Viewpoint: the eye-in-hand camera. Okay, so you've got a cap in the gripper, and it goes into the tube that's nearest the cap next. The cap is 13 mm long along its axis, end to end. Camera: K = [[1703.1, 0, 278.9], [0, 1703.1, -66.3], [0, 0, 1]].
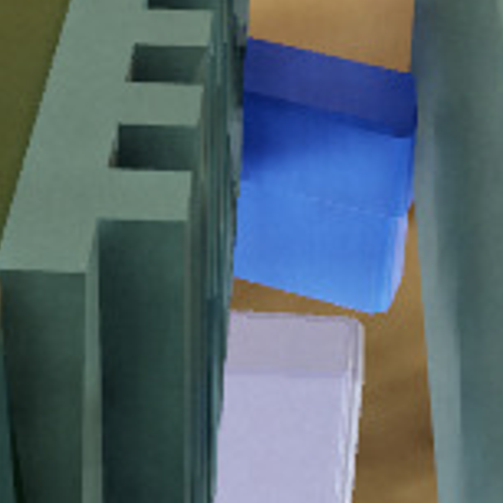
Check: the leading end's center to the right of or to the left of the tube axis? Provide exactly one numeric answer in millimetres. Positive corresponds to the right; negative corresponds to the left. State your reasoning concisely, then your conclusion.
Leading end at [308, 274], tube at [264, 343]
Gap along the axis ≈ 5.7 mm
Pushed straight in, it lands at [304, 352]
Its miss has a component of 40.1 px to the right
Scale that way ≈ 18.59 px/mm
Offset = 40.1 / 18.59 = 2.2 mm
Final answer: +2.2

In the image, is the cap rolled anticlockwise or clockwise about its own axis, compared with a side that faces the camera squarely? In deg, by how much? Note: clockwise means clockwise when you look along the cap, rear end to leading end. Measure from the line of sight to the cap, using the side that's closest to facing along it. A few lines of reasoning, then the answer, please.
Across its leading end, its midline runs from [224, 252] to [395, 297]
Square to the camera, that would run from [219, 270] to [398, 279]
So it's rolled about 17° clockwise
Final answer: Clockwise, 17°

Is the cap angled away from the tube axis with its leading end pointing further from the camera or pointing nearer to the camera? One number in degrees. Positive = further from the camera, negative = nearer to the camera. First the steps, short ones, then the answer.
Leading end at [308, 274]
10 mm back along its center line: [315, 123]
If it were straight, that would be at [317, 124]
The difference has a component of 1.2 px further from the camera
At about 13.07 px/mm, that's 1.2 / 13.07 = 0.1 mm
Its rear end leans asin(0.1 / 10) = 1° that way, so its leading end points nearer to the camera
Final answer: -1

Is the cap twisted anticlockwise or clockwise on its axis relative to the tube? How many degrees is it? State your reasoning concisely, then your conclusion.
Across its leading end, its midline runs from [224, 252] to [395, 297]
Matched to the tube, that would run from [219, 270] to [398, 278]
So it's rolled about 17° clockwise
Final answer: Clockwise, 17°

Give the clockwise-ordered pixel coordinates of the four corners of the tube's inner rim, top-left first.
[179, 313], [352, 322], [352, 374], [173, 365]

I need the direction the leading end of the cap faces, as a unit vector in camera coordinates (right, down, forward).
[-0.03, 0.84, 0.54]

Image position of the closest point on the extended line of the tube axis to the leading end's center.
[267, 266]
